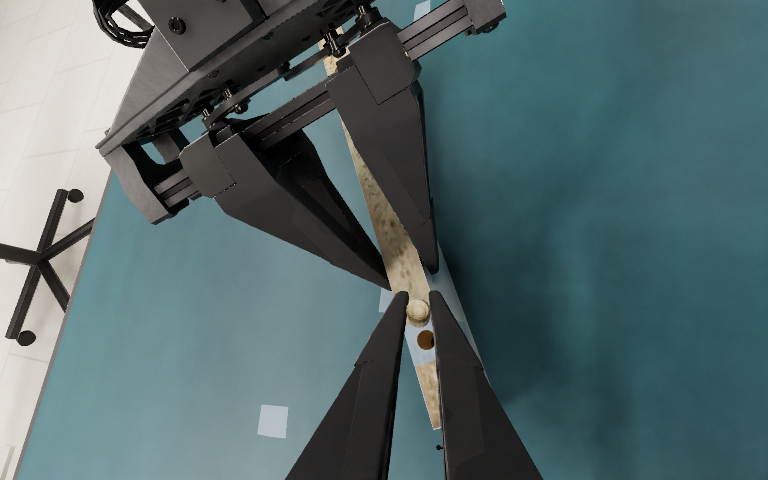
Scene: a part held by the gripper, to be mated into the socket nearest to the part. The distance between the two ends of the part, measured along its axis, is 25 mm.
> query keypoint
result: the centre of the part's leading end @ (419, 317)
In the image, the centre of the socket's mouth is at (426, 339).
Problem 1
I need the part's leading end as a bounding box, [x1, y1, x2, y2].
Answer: [408, 307, 429, 328]

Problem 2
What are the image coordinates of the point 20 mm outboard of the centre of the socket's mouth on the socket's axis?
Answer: (408, 335)

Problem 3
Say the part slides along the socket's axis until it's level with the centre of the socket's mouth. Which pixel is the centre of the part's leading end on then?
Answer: (431, 322)

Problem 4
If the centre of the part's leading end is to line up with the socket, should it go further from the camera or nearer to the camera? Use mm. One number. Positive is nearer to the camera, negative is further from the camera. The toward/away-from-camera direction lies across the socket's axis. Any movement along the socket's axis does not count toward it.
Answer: -0.2

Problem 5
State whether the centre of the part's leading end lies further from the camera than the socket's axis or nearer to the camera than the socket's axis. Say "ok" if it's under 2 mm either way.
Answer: ok

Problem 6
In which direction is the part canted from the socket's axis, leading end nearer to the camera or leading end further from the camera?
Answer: Further

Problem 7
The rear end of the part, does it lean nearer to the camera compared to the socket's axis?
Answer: Yes
